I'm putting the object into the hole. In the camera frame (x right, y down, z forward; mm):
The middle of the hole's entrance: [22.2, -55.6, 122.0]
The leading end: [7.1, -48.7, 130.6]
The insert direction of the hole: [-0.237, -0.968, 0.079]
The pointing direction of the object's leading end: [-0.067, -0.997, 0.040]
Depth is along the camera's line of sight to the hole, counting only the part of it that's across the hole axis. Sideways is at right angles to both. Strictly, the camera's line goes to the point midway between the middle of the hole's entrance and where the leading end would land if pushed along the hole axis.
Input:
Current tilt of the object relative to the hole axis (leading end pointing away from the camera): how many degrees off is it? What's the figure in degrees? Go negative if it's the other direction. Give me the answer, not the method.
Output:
0
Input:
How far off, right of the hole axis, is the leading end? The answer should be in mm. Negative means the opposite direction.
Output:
-18
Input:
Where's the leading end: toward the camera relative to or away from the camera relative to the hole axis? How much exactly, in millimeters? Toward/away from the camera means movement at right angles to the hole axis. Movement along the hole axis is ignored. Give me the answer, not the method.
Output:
5 mm away
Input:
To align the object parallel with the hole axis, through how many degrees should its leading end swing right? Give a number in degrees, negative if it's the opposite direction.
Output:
-10
